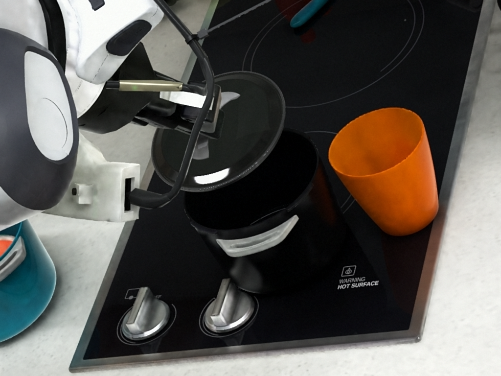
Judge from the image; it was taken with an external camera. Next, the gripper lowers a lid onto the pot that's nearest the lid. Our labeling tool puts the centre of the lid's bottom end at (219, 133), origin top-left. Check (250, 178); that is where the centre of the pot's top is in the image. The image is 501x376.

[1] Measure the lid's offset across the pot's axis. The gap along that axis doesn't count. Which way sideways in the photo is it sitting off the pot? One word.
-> left
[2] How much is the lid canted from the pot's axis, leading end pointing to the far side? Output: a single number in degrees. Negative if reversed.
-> 8
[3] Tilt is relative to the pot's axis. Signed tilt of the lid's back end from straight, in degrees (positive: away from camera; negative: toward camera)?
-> -8°
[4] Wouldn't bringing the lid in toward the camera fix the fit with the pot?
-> No
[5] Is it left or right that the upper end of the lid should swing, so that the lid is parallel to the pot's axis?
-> Right
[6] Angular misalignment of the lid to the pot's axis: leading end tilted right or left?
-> Right
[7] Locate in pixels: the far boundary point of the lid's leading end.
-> (196, 91)
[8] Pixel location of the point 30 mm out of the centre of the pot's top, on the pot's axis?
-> (235, 150)
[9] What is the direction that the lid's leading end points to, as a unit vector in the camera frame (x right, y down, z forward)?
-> [0.42, 0.58, 0.70]
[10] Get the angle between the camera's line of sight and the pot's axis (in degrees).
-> 54 degrees
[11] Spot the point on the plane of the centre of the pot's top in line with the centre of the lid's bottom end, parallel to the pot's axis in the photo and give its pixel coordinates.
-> (246, 184)
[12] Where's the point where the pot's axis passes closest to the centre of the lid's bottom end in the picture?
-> (223, 127)
